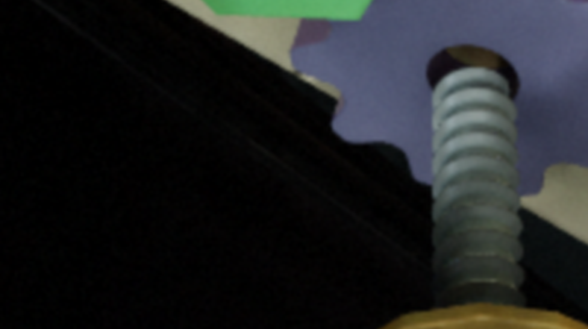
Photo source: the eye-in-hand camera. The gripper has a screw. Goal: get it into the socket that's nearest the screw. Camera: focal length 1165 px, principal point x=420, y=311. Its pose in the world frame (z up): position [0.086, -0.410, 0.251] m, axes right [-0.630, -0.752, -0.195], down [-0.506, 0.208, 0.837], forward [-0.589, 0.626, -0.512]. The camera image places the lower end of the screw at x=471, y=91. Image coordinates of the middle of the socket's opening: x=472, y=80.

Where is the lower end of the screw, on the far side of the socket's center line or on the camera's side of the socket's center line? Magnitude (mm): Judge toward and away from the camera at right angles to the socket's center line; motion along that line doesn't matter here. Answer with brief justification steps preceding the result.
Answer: Leading end at x=471, y=91, socket at x=472, y=80
Gap along the axis ≈ 1.8 mm
Pushed straight in, it lands at x=473, y=82
Its miss has a component of 2.0 px away from the camera
Scale that way ≈ 4.81 px/mm
Offset = 2.0 / 4.81 = 0.4 mm
Final answer: Far side, 0.4 mm
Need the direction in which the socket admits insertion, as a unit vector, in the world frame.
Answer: [0.00, 0.00, -1.00]
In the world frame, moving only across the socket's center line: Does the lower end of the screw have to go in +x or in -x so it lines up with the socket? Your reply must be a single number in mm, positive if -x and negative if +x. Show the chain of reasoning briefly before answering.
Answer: Move right ≈ -0.2 mm, along [-0.73, -0.68, 0.00]
Move away from the camera ≈ -0.4 mm, along [-0.68, 0.73, 0.00]
x: -0.2 × -0.73 + -0.4 × -0.68 = 0.4 mm
Final answer: -0.4
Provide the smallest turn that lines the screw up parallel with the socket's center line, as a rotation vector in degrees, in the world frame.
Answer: [-9, 6, 0]
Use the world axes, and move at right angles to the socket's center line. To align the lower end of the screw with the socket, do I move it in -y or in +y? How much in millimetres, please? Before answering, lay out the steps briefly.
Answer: Move right ≈ -0.2 mm, along [-0.73, -0.68, 0.00]
Move away from the camera ≈ -0.4 mm, along [-0.68, 0.73, 0.00]
y: -0.2 × -0.68 + -0.4 × 0.73 = -0.2 mm
Final answer: -y, 0.2 mm
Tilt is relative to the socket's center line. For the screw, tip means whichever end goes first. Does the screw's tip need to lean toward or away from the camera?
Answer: It needs to lean toward the camera.
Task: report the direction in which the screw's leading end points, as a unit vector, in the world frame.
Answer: [0.10, 0.16, -0.98]
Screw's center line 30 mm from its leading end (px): x=475, y=263
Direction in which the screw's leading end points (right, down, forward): [0.01, -0.84, 0.55]
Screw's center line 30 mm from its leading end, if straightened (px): x=431, y=263
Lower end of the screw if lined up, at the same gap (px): x=470, y=89
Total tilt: 11 degrees
